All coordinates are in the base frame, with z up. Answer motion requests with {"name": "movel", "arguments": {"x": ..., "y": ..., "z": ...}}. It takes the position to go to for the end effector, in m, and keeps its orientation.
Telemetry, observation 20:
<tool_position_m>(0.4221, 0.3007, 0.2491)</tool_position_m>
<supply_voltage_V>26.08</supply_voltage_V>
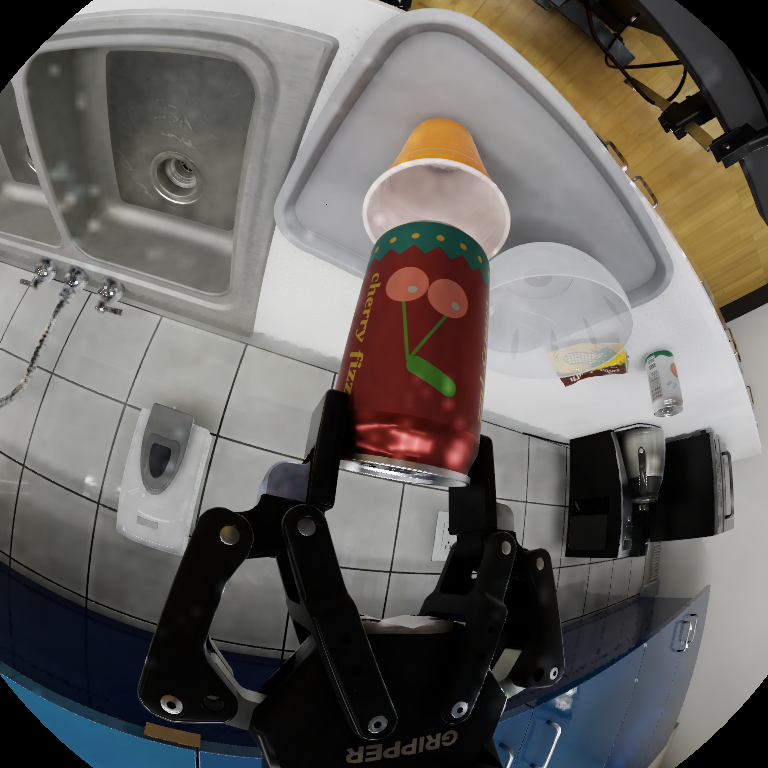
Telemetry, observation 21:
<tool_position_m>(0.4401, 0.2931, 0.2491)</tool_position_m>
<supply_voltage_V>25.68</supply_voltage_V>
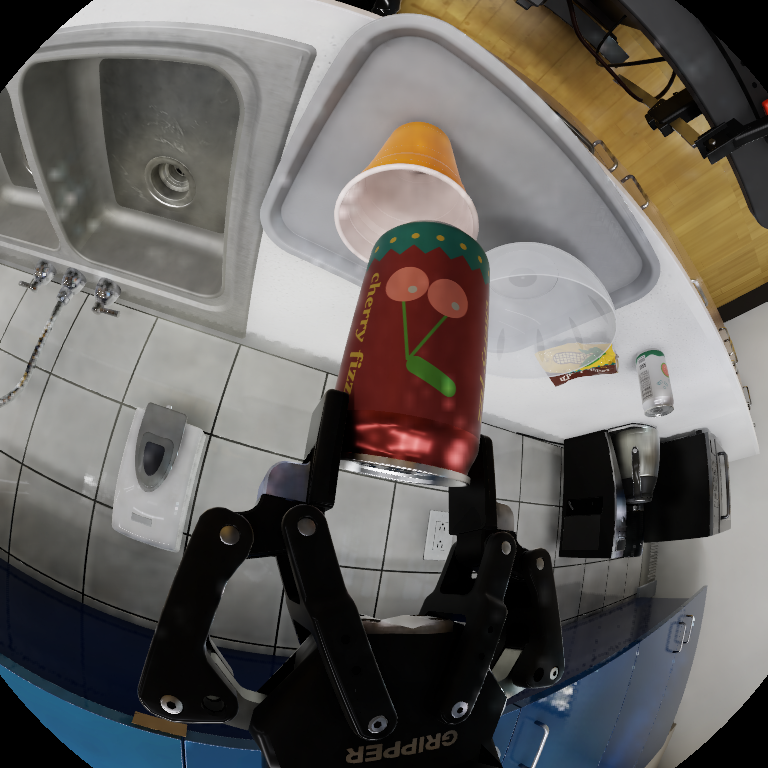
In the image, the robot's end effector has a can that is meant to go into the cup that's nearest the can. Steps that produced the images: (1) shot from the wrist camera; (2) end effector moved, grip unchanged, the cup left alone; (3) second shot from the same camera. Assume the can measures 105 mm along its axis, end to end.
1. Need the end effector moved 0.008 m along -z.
{"name": "movel", "arguments": {"x": 0.4401, "y": 0.2931, "z": 0.2411}}
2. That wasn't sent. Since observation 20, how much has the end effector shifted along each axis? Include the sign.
(0.0180, -0.0076, 0.0000)
